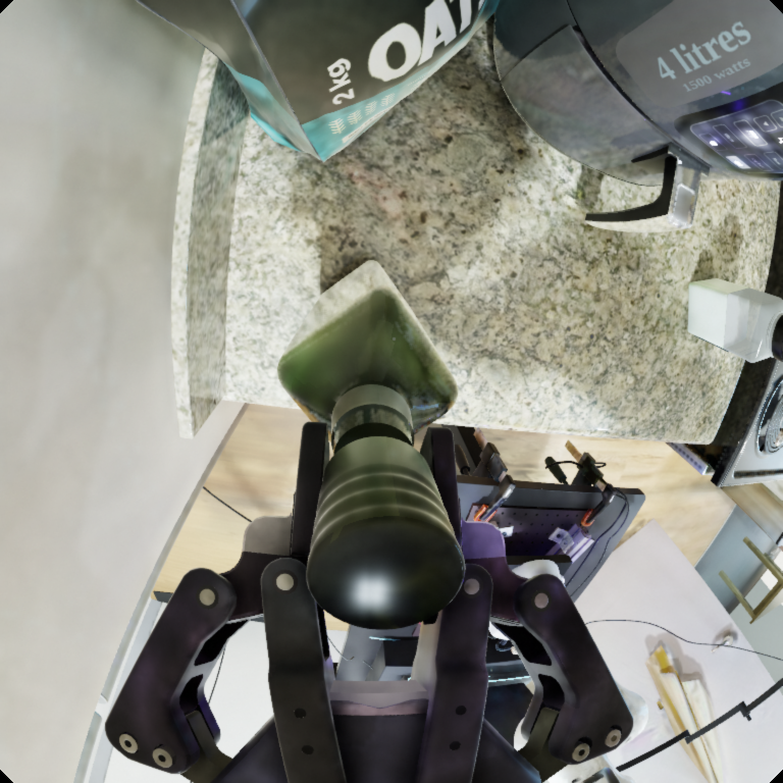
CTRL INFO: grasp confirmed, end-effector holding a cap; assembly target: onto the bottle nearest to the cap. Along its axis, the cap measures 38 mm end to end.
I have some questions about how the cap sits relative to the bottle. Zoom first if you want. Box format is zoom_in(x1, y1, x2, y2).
zoom_in(240, 370, 580, 710)
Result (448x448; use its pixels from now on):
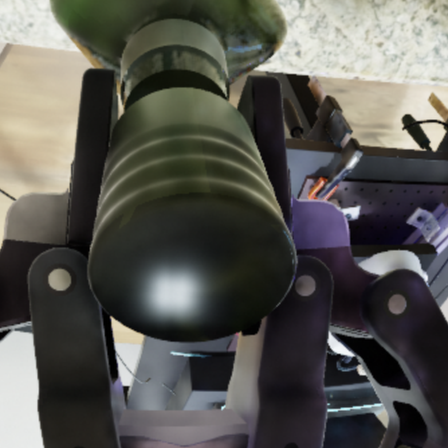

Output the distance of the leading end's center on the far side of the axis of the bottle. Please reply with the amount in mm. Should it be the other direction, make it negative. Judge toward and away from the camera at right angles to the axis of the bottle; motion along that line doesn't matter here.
-5.9

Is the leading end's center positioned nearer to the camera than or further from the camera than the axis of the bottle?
Nearer

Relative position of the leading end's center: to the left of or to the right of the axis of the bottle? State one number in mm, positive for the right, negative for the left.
0.4

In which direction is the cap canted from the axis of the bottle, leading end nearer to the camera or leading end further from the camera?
Further

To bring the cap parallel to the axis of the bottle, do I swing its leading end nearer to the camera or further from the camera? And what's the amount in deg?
Nearer, 9 degrees

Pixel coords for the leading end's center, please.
(181, 155)

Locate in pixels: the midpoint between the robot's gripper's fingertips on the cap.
(180, 90)

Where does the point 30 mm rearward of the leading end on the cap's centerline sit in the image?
(190, 247)

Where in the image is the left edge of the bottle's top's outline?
(123, 119)

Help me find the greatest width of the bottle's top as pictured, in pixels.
107 px

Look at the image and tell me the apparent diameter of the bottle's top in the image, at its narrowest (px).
88 px

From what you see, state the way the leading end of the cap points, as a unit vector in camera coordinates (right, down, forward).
[-0.08, -0.26, 0.96]

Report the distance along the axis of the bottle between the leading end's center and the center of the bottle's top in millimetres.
23.6 mm

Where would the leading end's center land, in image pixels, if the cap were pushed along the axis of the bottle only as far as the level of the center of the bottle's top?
(177, 96)

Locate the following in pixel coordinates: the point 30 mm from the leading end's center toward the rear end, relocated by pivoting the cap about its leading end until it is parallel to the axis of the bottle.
(190, 267)

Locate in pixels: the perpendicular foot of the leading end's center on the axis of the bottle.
(180, 176)
